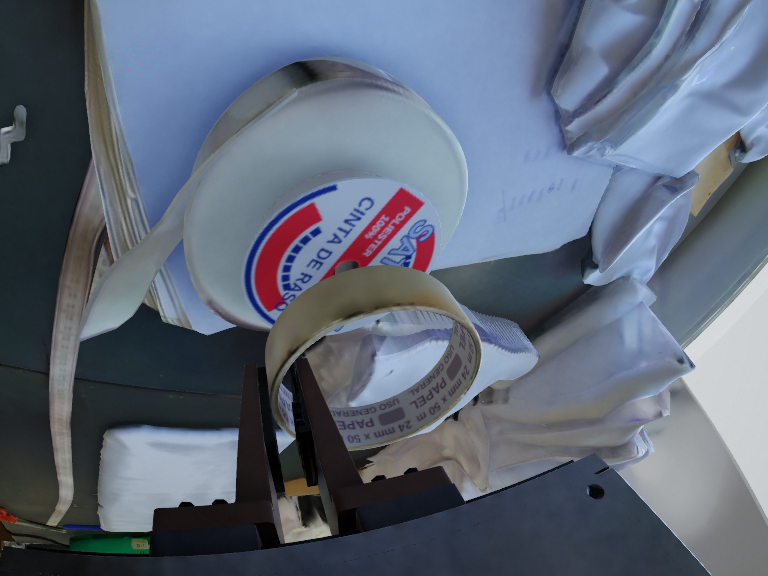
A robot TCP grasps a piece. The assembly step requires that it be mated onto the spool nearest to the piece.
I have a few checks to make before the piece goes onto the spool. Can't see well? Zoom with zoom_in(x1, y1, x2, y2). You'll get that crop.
zoom_in(90, 50, 470, 430)
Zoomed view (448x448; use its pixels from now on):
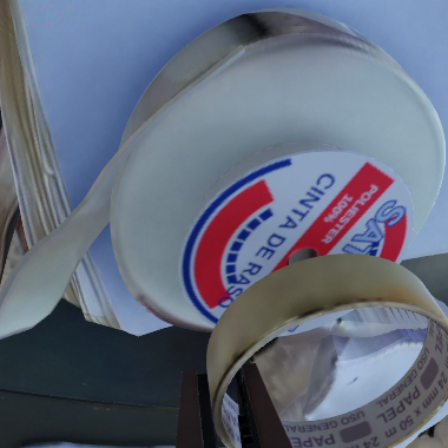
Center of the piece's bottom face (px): (325, 353)
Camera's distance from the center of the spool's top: 14.9 cm
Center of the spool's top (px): (304, 260)

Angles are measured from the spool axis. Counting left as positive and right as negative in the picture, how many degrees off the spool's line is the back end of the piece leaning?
2°

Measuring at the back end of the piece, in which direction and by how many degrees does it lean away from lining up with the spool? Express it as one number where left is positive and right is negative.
+2°

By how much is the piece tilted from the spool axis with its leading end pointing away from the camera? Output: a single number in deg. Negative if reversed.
13

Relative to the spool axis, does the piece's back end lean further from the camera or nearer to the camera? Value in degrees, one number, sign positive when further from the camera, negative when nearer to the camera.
-13
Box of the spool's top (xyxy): [177, 150, 415, 339]
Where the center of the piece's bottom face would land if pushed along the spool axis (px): (306, 308)
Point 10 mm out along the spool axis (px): (314, 282)
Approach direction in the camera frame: [-0.37, -0.71, 0.60]
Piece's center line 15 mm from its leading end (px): (338, 386)
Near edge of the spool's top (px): (264, 163)
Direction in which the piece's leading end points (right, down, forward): [-0.29, -0.58, 0.76]
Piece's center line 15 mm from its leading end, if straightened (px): (342, 390)
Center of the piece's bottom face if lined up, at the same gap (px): (326, 308)

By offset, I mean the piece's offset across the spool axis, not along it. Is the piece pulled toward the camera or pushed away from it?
pushed

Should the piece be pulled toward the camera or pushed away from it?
pulled
